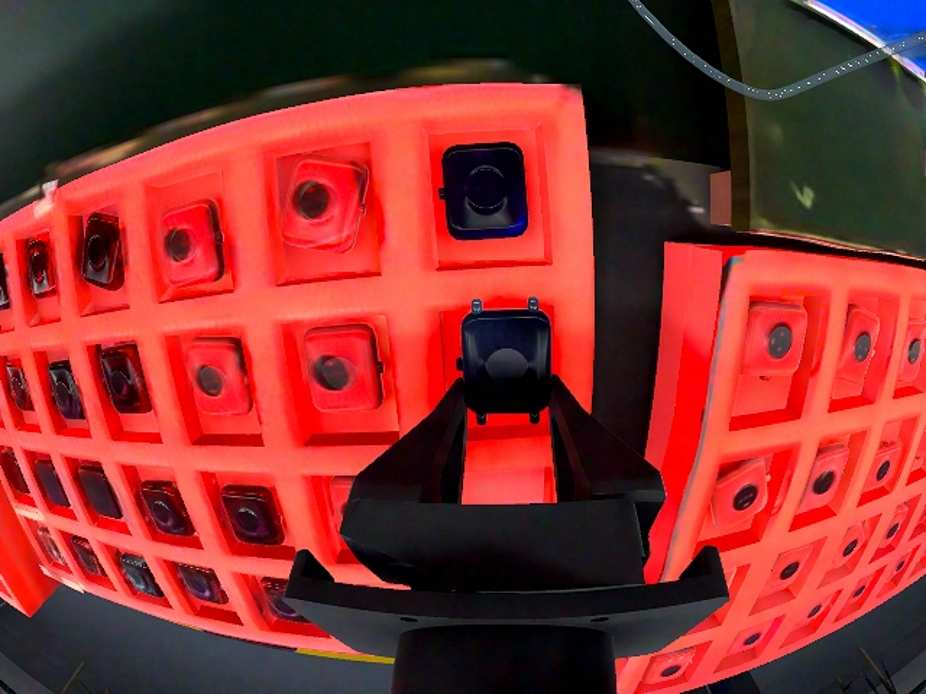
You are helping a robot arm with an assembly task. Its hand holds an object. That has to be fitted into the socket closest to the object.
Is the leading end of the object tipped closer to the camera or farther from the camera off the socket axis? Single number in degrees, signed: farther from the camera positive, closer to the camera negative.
4

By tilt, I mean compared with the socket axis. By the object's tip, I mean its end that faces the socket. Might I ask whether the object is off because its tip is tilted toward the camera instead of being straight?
No

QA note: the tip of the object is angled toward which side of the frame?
Right

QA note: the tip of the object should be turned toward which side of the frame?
Left

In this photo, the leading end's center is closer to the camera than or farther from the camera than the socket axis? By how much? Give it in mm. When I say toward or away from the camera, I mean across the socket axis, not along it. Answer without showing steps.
10 mm closer
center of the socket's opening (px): (499, 376)
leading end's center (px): (506, 359)
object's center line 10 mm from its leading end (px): (506, 366)
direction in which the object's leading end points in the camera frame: [0.10, -0.22, 0.97]
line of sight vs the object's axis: 15°
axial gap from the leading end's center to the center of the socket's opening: 12 mm
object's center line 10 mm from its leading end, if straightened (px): (509, 367)
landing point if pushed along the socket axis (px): (504, 351)
